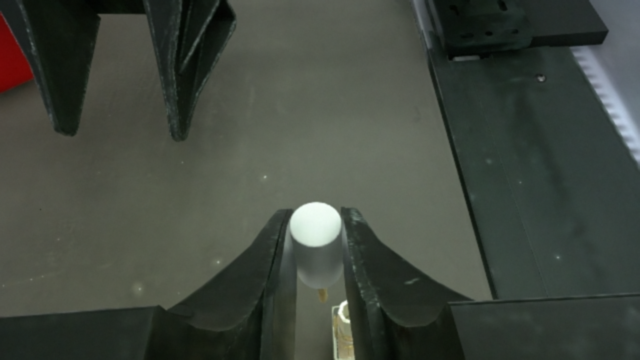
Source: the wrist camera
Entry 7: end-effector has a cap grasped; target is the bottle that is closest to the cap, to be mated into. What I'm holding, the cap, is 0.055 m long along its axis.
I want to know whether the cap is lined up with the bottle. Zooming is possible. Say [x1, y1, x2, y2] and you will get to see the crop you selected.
[270, 240, 390, 360]
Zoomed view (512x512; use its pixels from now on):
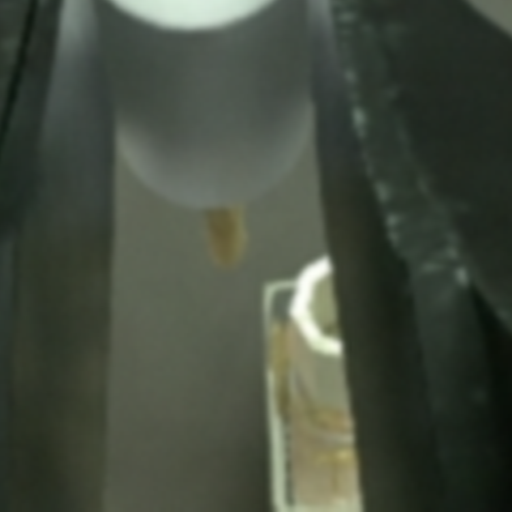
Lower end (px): x=228, y=255
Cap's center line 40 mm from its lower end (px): x=204, y=38
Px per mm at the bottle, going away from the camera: 9.6
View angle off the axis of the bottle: 20°
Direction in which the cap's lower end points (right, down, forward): [0.05, 0.60, 0.80]
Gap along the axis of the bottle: 28.5 mm
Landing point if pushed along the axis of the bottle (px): x=243, y=363
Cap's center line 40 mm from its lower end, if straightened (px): x=197, y=44

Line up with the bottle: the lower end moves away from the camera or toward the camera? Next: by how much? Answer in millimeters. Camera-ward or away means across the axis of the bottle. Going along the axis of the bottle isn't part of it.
Away, 5.2 mm

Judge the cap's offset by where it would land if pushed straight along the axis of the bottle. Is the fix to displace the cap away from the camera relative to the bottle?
Yes

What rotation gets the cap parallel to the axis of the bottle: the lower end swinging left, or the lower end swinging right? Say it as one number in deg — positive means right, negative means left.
1

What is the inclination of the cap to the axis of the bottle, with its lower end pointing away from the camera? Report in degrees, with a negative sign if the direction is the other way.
-1
